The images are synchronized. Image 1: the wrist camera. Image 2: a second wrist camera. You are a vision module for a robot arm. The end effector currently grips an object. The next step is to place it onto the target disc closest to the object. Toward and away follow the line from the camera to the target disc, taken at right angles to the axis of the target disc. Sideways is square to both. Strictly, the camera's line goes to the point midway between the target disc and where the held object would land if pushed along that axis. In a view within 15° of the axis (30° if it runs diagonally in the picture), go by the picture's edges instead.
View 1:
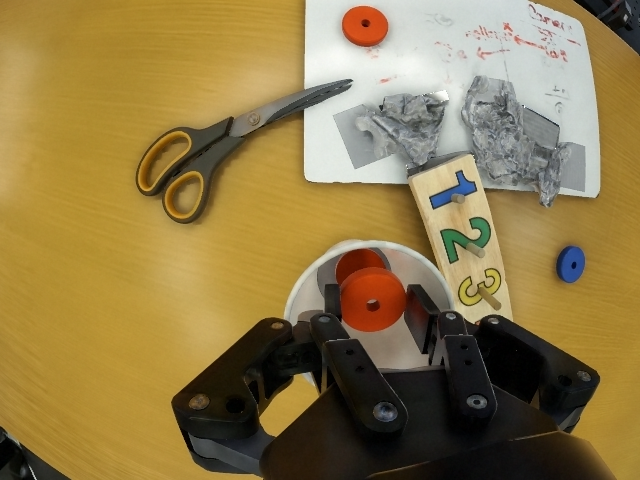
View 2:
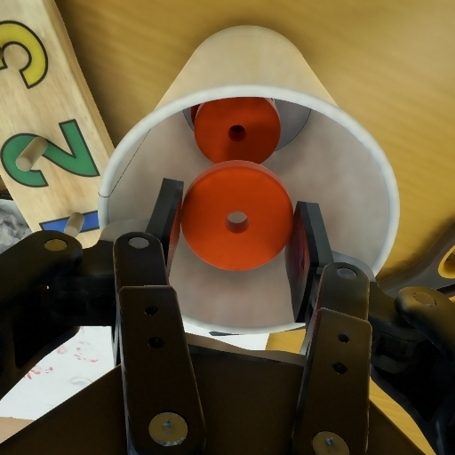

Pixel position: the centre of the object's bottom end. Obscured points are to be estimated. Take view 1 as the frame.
x=370, y=296
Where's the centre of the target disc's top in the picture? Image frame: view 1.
x=361, y=274
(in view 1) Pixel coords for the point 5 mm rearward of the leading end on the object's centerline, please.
x=371, y=300
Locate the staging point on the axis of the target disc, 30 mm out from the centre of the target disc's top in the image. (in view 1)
x=366, y=286
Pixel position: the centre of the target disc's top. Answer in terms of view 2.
x=237, y=133
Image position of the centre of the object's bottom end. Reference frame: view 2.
x=236, y=211
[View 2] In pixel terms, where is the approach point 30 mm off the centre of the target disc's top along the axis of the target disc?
x=236, y=169
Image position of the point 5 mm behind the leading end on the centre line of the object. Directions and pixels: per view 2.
x=237, y=216
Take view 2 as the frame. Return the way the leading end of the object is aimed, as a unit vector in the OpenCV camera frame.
[0.00, -0.41, 0.91]
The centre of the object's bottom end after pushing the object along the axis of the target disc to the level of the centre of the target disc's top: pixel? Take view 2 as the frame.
x=238, y=138
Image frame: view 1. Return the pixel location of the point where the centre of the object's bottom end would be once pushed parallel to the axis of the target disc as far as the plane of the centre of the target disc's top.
x=360, y=271
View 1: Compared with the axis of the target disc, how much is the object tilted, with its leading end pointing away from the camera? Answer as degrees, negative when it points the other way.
-11
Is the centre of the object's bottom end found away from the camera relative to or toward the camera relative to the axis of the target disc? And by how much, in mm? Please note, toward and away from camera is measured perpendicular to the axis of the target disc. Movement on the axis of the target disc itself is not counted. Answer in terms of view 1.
toward, 2.1 mm
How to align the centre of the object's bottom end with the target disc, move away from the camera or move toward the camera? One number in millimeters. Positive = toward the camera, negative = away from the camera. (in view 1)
-2.1
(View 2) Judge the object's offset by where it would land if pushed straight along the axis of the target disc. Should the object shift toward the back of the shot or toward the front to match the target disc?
Toward the front
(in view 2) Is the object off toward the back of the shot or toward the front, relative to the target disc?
Toward the back
